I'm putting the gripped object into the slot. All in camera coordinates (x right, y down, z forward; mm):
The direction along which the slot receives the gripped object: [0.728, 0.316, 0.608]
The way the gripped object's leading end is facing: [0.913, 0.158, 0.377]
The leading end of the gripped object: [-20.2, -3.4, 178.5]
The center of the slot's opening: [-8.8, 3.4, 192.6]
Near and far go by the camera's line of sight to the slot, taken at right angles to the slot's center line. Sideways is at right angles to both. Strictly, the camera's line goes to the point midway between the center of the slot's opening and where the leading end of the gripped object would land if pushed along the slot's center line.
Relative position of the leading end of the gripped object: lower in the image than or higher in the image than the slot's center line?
higher

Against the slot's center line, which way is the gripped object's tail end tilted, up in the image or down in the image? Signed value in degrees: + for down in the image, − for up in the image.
12

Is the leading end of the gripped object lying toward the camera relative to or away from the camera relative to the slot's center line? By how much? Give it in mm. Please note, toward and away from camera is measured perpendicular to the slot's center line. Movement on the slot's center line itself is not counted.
toward, 3 mm

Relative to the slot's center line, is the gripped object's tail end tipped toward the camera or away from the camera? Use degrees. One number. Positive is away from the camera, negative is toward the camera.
15
